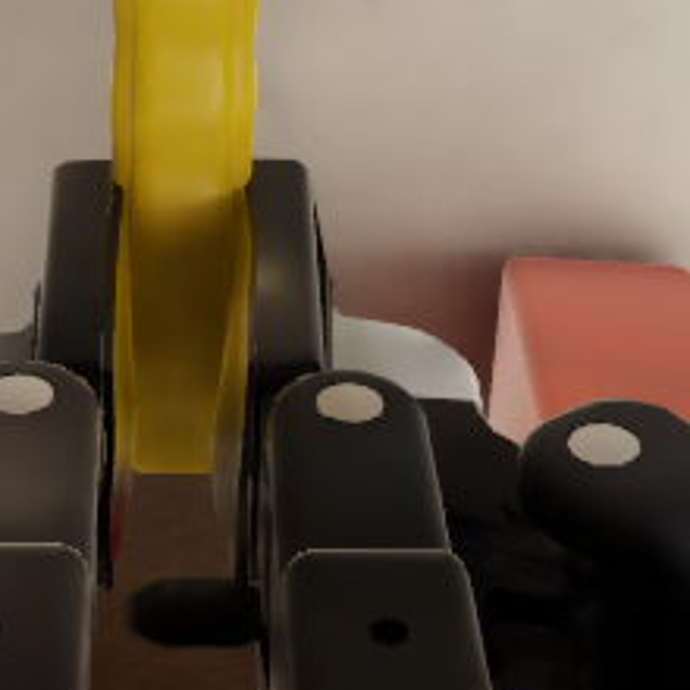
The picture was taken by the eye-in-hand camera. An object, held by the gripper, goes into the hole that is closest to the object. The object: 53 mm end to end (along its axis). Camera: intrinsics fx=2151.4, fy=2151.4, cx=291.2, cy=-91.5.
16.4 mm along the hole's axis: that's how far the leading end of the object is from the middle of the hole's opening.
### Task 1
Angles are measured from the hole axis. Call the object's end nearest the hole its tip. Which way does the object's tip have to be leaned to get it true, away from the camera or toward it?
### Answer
Toward
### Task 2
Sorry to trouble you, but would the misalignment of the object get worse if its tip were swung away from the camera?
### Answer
Yes
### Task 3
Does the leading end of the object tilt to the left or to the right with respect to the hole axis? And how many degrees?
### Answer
Right, 0.7°
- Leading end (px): (175, 452)
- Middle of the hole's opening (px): (202, 612)
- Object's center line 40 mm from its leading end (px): (182, 61)
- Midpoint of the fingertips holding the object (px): (177, 255)
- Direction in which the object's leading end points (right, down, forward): [-0.03, 0.96, 0.28]
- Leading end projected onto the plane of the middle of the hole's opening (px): (170, 609)
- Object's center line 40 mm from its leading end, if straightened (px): (188, 48)
